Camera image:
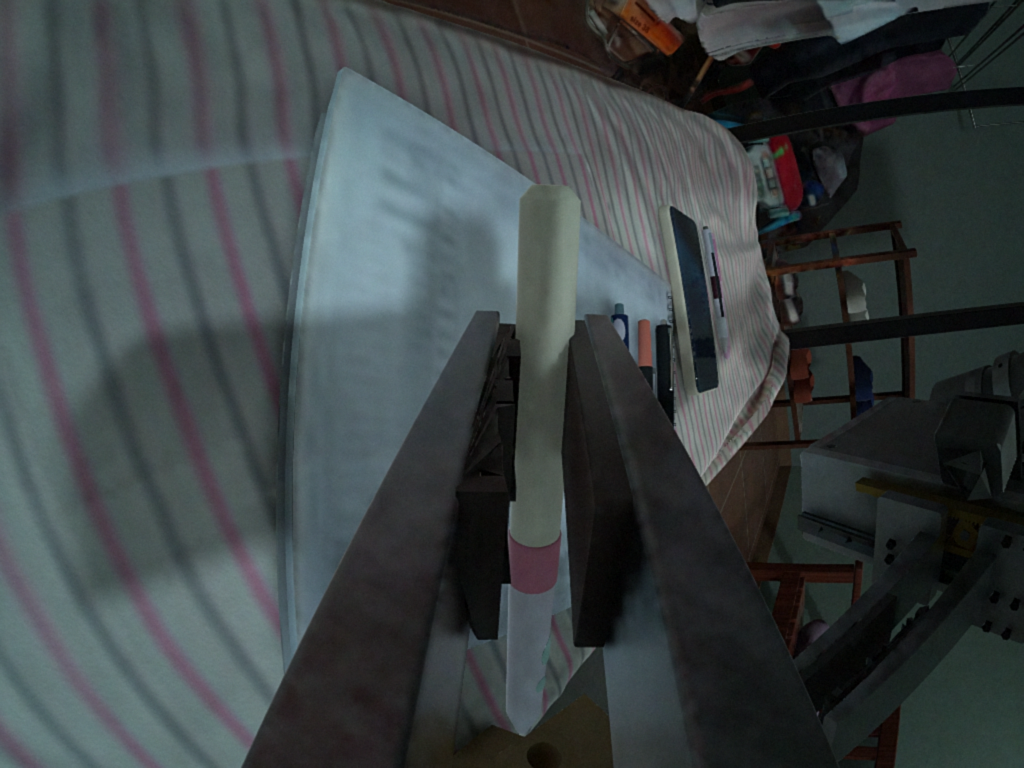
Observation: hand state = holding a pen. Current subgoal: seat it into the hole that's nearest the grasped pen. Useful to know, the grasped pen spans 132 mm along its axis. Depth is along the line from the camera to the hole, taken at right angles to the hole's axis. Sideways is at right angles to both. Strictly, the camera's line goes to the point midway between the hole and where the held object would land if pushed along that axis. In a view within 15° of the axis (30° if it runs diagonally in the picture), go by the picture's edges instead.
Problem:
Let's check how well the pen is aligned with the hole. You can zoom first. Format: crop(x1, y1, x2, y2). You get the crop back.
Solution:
crop(360, 548, 580, 768)
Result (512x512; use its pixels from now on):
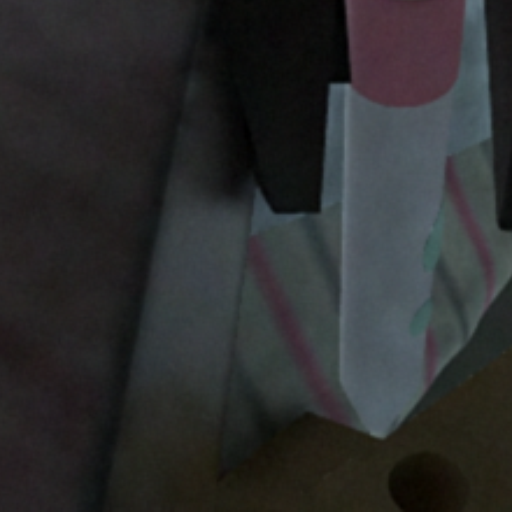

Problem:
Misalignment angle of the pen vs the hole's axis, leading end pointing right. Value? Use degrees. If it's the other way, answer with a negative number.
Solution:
9

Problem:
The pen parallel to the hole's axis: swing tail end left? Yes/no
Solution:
No

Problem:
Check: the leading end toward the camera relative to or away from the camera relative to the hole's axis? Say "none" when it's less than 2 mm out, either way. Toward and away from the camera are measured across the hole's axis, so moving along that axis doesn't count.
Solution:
Toward

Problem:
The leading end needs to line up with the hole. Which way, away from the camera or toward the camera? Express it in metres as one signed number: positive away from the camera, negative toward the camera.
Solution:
0.009
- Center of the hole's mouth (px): [429, 486]
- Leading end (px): [376, 422]
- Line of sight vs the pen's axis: 28 degrees
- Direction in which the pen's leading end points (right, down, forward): [-0.02, 0.92, 0.40]
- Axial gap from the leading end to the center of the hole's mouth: 0.027 m
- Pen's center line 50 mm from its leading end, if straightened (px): [484, 180]
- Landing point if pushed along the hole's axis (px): [337, 504]
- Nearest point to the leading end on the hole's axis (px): [479, 403]
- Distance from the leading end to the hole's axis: 0.013 m
